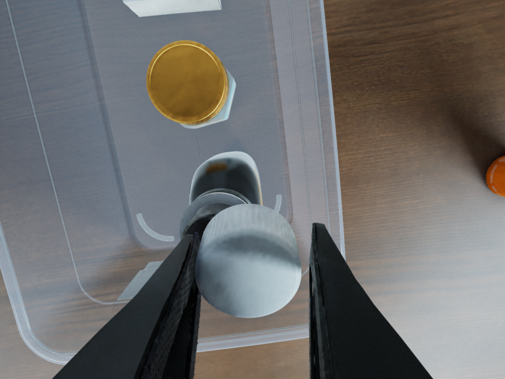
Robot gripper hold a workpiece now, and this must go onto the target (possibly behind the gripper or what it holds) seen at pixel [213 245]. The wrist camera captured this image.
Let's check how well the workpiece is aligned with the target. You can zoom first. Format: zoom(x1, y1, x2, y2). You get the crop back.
zoom(190, 80, 420, 310)
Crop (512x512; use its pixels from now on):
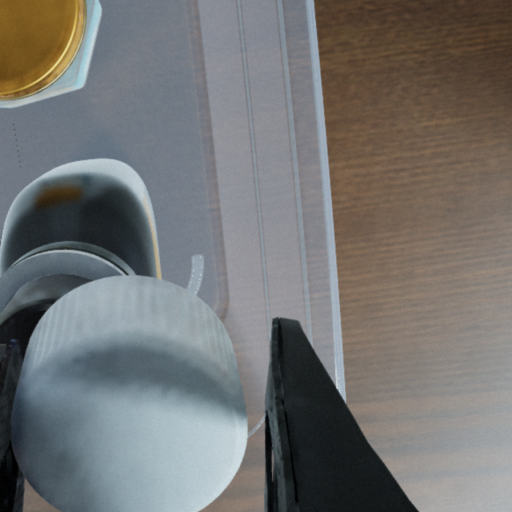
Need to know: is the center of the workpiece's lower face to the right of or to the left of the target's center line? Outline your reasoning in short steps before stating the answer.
Leading end at (130, 370), target at (52, 368)
Gap along the axis ≈ 4.0 mm
Pushed straight on, it lands at (131, 361)
Its miss has a component of 74.9 px to the right
Scale that way ≈ 6.72 px/mm
Offset = 74.9 / 6.72 = 11.1 mm
Answer: Right
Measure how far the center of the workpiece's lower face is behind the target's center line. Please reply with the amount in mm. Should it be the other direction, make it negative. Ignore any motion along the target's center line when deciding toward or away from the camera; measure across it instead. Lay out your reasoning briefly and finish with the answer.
Leading end at (130, 370), target at (52, 368)
Gap along the axis ≈ 4.0 mm
Pushed straight on, it lands at (131, 361)
Its miss has a component of 26.3 px toward the viewer
Scale that way ≈ 6.44 px/mm
Offset = 26.3 / 6.44 = 4.1 mm
Answer: -4.1
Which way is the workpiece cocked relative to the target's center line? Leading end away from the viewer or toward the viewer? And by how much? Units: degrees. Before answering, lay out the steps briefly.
If it were straight, the workpiece would be seen about 20° from end-on
It's seen about 32° from end-on
Its rear end leans 32 - 20 = 12° away from the viewer, so its leading end points toward the viewer
Answer: 12° toward
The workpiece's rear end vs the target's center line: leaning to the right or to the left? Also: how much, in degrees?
4° right
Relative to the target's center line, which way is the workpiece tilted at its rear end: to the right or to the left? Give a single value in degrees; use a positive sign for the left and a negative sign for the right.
-4
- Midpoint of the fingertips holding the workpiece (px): (135, 382)
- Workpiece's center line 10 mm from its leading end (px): (129, 411)
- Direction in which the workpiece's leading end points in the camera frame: [0.00, -0.38, 0.93]
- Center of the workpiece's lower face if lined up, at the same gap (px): (48, 378)
